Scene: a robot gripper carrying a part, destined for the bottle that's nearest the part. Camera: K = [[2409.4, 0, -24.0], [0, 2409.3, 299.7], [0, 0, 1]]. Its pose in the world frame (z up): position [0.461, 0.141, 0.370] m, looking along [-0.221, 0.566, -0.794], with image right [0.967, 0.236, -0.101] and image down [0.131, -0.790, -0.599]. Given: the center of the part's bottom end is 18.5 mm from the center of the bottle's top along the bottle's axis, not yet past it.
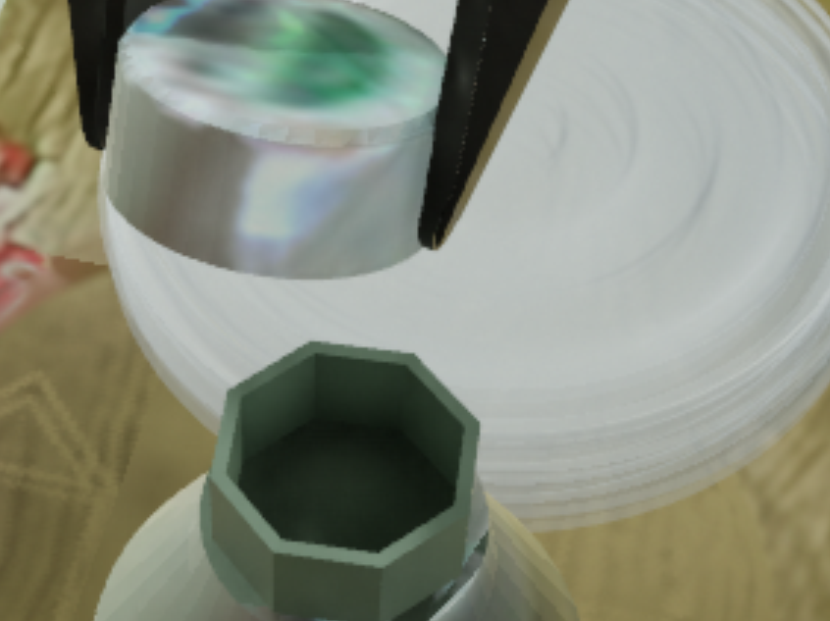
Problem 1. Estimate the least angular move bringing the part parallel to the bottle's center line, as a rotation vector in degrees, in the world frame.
[24, -4, 0]
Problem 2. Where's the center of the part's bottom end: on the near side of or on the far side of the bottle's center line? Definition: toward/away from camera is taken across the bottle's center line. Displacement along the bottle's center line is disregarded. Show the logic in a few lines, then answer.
Lower end at x=268, y=198, bottle at x=345, y=449
Gap along the axis ≈ 18.5 mm
Pushed straight on, it lands at x=269, y=321
Its miss has a component of 126.7 px to the far side
Scale that way ≈ 8.77 px/mm
Offset = 126.7 / 8.77 = 14.4 mm
=> Far side
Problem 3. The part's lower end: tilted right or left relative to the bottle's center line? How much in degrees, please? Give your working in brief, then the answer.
Lower end at x=268, y=198
10 mm back along its center line: x=284, y=98
If it were straight, that would be at x=267, y=125
The difference has a component of 15.4 px right
At about 11.6 px/mm, that's 15.4 / 11.6 = 1.3 mm
Its upper end leans asin(1.3 / 10) = 7° that way, so its lower end points left
=> Left, 7 degrees
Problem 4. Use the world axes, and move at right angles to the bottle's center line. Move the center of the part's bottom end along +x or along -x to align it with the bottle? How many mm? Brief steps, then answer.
Move right ≈ 7.2 mm, along [0.99, 0.15, 0.00]
Move to the far side ≈ -14.5 mm, along [-0.15, 0.99, 0.00]
x: 7.2 × 0.99 + -14.5 × -0.15 = 9.3 mm
=> +x, 9.3 mm
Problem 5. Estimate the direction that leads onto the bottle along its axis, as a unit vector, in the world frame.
[0.00, 0.00, -1.00]
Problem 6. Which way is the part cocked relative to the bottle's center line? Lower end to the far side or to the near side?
Near side
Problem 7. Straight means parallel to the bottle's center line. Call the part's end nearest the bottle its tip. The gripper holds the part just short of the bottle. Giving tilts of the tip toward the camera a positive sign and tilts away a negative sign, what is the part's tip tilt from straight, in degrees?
+23°
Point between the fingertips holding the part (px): x=269, y=191
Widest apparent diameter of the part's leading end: 335 px
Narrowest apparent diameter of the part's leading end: 159 px
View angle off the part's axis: 62 degrees
